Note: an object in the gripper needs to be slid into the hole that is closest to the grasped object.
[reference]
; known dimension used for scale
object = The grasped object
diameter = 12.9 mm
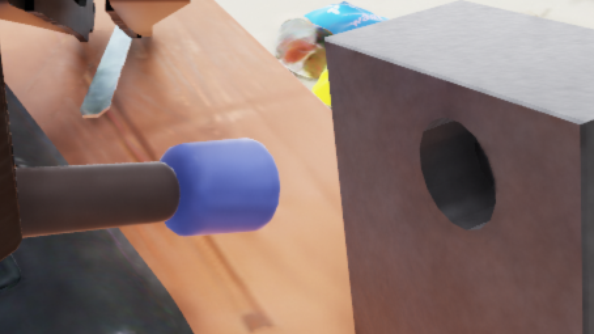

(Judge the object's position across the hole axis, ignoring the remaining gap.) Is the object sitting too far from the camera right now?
Yes

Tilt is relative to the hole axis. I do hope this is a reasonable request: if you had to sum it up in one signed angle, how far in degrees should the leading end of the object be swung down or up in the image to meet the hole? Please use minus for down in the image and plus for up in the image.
+12°

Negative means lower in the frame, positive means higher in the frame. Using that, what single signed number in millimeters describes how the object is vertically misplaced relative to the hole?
+8 mm

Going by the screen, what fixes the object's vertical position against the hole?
Bring it lower

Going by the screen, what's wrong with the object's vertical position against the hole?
It's high

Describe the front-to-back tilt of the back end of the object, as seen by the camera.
Leaning toward the camera

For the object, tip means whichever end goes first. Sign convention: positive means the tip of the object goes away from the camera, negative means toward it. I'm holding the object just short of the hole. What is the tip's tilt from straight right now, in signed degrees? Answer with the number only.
11
